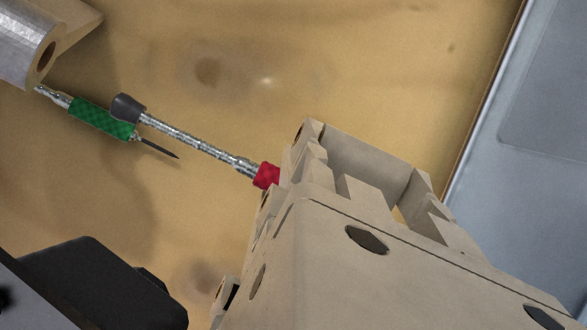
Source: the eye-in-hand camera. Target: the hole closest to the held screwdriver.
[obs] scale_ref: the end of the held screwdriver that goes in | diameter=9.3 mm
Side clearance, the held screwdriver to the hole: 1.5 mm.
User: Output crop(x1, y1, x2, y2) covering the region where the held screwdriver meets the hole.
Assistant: crop(0, 0, 250, 250)
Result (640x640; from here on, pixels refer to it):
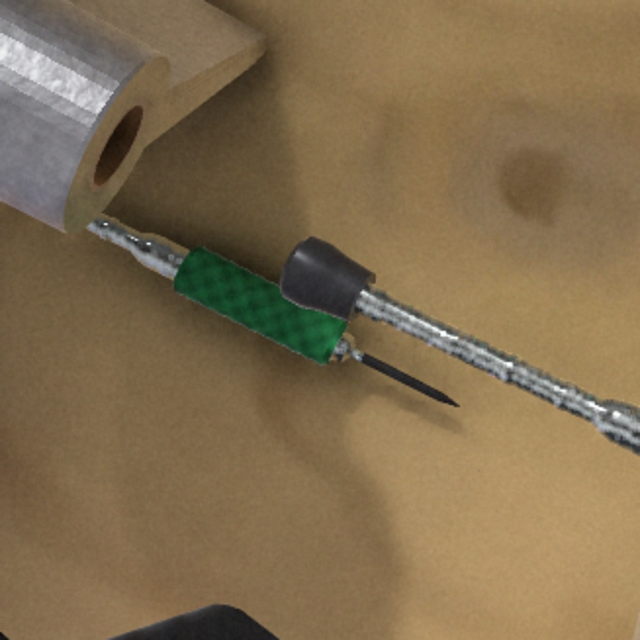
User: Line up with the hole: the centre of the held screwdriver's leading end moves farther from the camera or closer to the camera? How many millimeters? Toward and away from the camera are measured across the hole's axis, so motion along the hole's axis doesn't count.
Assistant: 7 mm farther
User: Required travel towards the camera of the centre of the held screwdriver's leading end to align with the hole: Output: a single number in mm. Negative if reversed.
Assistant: -7
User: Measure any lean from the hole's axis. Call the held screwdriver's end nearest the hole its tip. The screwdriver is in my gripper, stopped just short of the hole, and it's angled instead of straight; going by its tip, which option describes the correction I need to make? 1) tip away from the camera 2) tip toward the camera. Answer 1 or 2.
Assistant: 2
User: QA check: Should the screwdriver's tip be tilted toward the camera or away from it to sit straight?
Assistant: The tip should be tilted 11° toward the camera.
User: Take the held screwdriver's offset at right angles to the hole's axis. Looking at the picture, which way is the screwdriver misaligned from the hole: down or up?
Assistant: Down
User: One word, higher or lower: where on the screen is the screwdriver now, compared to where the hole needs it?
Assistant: lower
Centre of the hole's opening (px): [118, 145]
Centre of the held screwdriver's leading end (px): [294, 264]
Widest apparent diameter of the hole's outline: 91 px
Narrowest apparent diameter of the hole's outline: 23 px
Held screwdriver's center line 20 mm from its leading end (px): [430, 330]
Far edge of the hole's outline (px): [128, 151]
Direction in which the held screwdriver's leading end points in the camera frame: [-0.90, -0.44, -0.06]
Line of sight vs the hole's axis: 77°
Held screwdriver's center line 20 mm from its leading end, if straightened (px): [430, 335]
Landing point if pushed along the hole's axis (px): [94, 160]
